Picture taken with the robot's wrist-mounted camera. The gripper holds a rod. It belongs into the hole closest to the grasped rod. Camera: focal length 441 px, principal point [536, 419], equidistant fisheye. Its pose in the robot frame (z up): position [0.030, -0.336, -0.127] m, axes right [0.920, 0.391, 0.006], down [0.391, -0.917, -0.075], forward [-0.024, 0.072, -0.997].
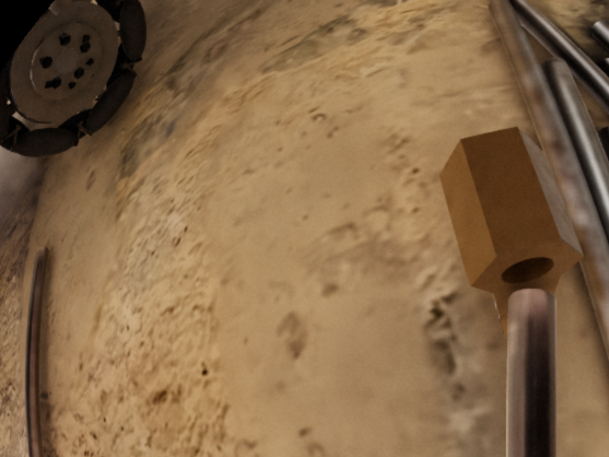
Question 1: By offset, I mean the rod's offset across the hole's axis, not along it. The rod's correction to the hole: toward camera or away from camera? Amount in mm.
Toward camera, 9.1 mm.
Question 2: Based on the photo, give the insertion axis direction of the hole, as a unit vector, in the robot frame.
[-0.64, 0.77, 0.00]
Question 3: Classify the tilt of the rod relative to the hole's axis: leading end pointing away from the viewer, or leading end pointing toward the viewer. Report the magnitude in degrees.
3° away
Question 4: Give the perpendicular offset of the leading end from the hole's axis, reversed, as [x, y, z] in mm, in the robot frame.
[0.0, 0.0, 9.1]
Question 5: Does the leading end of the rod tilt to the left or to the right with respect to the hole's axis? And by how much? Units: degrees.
17° right
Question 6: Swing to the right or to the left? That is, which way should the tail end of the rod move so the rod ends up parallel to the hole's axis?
Right
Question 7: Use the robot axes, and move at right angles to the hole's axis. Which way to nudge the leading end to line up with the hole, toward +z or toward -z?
+z
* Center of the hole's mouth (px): [527, 270]
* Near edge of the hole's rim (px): [524, 259]
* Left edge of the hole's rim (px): [501, 279]
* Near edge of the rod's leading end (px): [529, 287]
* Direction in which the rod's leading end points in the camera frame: [0.00, -1.00, 0.09]
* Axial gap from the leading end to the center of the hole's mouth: 0.0034 m
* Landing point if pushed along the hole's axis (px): [528, 284]
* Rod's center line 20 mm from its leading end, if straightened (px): [554, 368]
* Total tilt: 17°
